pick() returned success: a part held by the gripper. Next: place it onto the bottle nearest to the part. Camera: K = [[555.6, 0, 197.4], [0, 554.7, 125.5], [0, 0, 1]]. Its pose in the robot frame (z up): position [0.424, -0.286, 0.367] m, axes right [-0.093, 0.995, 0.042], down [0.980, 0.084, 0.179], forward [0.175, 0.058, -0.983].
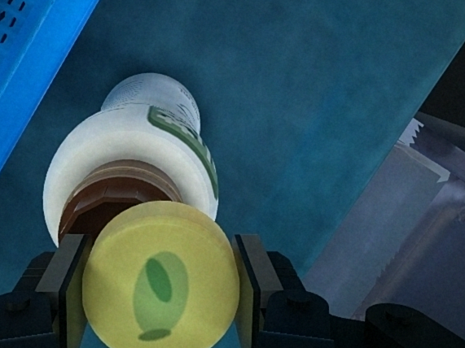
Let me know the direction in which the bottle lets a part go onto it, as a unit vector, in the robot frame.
[0.00, 0.00, -1.00]

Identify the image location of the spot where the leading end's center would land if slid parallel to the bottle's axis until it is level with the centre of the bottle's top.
(162, 262)

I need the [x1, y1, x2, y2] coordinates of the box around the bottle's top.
[57, 196, 178, 309]

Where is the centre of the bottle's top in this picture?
(118, 254)

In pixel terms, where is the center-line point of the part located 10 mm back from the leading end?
(161, 284)

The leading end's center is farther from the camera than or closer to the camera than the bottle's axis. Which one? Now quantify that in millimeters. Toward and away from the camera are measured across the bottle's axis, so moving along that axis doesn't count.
1 mm farther

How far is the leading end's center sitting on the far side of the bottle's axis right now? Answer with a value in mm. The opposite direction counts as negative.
1

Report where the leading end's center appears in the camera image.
(162, 268)

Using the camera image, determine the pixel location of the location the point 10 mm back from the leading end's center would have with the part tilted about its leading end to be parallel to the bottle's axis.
(161, 285)

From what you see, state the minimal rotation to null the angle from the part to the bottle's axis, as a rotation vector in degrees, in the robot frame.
[0, 0, 0]

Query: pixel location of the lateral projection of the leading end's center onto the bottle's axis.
(116, 259)

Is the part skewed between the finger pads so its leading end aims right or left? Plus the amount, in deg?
1 deg right

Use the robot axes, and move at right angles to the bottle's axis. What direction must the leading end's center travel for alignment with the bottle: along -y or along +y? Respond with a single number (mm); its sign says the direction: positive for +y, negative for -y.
-13

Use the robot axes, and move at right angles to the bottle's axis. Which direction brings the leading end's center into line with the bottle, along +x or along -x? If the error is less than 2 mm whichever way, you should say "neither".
neither
